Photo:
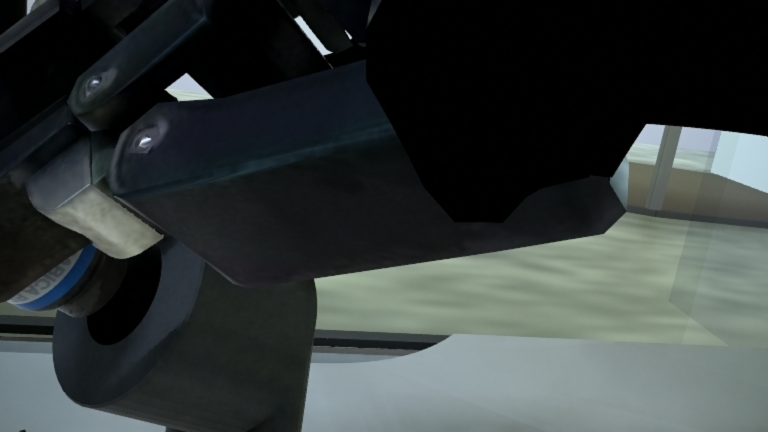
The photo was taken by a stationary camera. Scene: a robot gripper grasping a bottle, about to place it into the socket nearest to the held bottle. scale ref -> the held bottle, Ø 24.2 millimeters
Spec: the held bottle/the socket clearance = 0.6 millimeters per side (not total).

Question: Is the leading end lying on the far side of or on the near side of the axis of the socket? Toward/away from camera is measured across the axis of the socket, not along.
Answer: Near side
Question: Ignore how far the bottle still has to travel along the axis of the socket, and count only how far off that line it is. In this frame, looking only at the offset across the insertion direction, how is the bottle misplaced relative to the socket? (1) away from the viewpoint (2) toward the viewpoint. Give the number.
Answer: 2
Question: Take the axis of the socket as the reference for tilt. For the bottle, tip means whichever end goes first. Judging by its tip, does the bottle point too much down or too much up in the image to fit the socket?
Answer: down
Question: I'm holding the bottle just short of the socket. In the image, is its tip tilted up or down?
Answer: Down
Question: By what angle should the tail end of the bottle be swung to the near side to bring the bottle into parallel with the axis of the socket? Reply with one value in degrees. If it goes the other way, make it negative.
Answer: -6.9
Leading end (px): (94, 277)
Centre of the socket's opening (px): (123, 288)
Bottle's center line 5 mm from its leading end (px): (76, 266)
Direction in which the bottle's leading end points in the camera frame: [0.45, 0.49, 0.75]
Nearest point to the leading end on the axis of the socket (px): (89, 276)
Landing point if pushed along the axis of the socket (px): (127, 290)
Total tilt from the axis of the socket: 10.5°
